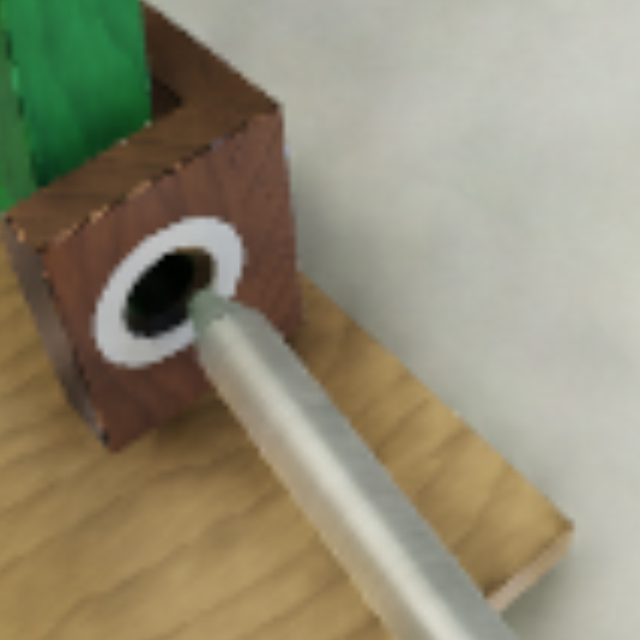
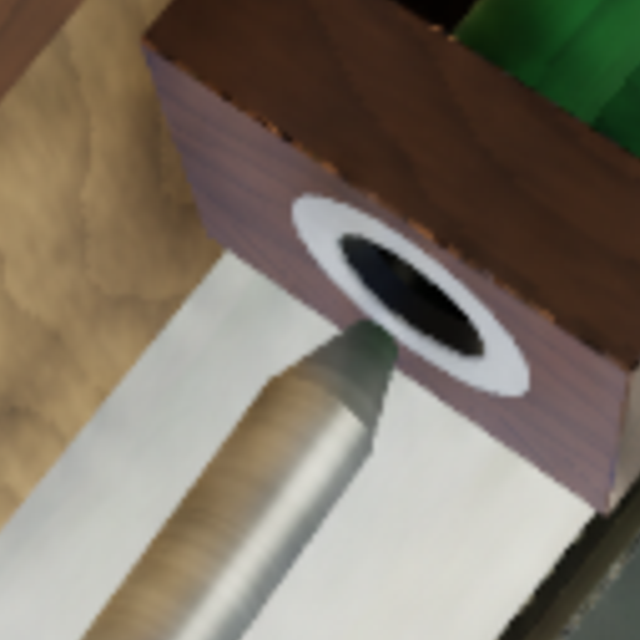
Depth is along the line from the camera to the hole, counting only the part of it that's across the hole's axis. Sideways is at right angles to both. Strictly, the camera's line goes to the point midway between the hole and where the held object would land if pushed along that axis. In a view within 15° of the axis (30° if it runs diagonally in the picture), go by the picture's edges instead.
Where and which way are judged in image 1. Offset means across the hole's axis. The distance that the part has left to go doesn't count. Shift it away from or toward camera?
Toward
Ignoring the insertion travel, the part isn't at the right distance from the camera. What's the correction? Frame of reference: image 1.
Bring it closer to the camera.
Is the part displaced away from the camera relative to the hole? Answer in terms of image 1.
Yes
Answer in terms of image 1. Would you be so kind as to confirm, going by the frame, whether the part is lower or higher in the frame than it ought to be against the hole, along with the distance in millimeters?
Higher, 2.1 mm
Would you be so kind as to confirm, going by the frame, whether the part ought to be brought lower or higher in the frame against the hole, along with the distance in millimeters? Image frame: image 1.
Lower, 2.1 mm
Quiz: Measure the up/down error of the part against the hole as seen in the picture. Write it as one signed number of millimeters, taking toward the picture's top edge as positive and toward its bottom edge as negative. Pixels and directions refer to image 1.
+2.1 mm
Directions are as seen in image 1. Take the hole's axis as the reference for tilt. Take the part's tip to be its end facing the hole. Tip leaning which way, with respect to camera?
Away from the camera.
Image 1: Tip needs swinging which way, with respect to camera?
Toward the camera.
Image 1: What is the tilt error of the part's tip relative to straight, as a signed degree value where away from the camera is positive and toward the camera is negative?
+9°
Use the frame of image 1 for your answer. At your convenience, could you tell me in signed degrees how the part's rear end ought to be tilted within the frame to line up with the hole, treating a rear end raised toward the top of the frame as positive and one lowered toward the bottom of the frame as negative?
+6°
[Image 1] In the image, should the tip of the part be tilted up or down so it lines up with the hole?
down
